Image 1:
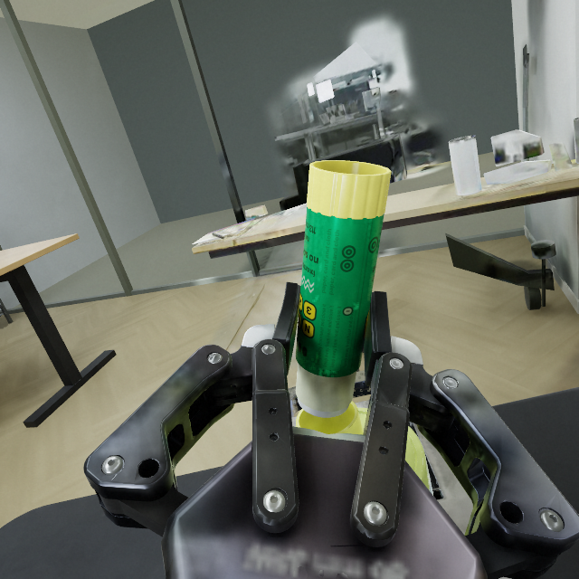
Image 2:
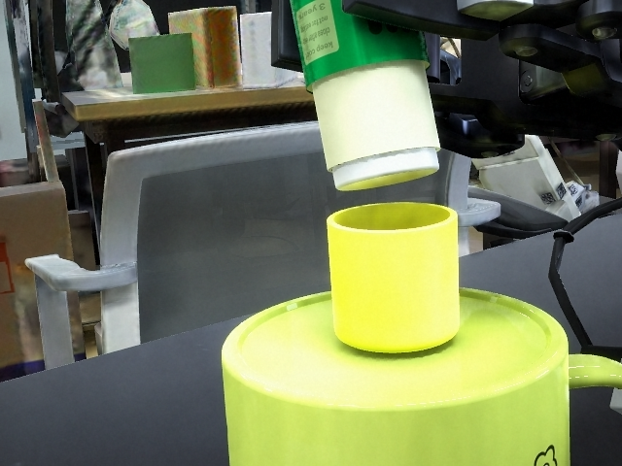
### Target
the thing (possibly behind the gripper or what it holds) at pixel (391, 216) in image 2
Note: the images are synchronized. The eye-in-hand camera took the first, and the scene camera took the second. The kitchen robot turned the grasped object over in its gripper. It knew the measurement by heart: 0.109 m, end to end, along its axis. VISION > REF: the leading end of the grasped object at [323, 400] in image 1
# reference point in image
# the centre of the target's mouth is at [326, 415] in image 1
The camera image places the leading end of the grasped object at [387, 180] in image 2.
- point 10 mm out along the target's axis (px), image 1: [321, 399]
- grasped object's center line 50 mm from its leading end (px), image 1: [333, 308]
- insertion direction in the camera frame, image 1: [0.26, 0.90, 0.36]
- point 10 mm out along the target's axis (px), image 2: [390, 174]
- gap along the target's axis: 9 mm
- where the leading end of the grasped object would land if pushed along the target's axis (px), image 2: [389, 216]
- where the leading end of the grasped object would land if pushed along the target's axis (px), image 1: [327, 415]

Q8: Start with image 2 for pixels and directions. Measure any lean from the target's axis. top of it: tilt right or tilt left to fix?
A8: right

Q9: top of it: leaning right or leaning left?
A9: left

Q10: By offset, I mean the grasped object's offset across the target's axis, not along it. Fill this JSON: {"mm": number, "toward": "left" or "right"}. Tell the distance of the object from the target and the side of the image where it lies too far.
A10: {"mm": 1, "toward": "left"}

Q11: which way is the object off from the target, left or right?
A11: left

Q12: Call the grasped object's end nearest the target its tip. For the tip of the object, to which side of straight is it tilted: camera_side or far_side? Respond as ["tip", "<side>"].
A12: ["tip", "camera_side"]

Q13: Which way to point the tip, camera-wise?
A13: Away from the camera.
